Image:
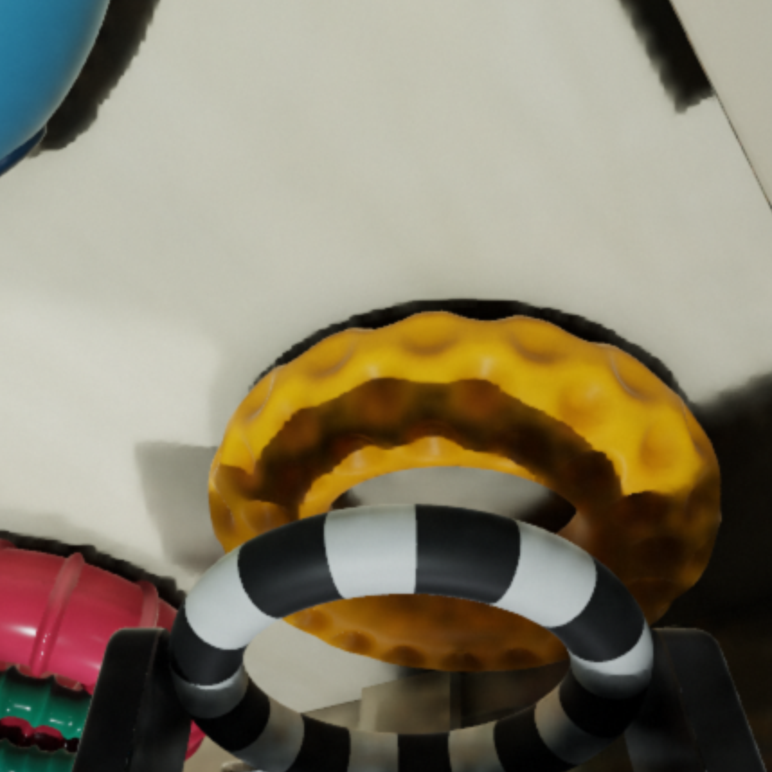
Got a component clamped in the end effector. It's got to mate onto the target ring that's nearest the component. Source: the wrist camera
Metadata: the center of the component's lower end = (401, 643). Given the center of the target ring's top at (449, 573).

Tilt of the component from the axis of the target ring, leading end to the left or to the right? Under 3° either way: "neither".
left
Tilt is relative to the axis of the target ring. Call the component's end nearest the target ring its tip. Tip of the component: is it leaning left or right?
Left.
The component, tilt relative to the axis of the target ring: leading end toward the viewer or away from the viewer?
away
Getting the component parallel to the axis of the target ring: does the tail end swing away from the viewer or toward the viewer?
away
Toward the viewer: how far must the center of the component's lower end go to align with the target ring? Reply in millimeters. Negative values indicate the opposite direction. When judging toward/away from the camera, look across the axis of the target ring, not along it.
-21.0
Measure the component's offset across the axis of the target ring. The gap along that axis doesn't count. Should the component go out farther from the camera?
Yes
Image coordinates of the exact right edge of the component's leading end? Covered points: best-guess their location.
(625, 643)
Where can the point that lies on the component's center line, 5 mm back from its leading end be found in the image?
(402, 676)
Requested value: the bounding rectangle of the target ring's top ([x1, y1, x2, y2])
[230, 417, 693, 676]
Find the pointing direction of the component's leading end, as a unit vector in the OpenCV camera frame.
[0.06, -0.69, 0.72]
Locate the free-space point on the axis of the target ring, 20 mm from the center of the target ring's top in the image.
(448, 681)
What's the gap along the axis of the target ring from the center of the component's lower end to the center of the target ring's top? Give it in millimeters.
25.3 mm
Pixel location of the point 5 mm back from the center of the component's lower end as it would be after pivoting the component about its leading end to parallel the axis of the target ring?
(399, 678)
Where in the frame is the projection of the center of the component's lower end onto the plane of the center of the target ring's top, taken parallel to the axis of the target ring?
(410, 495)
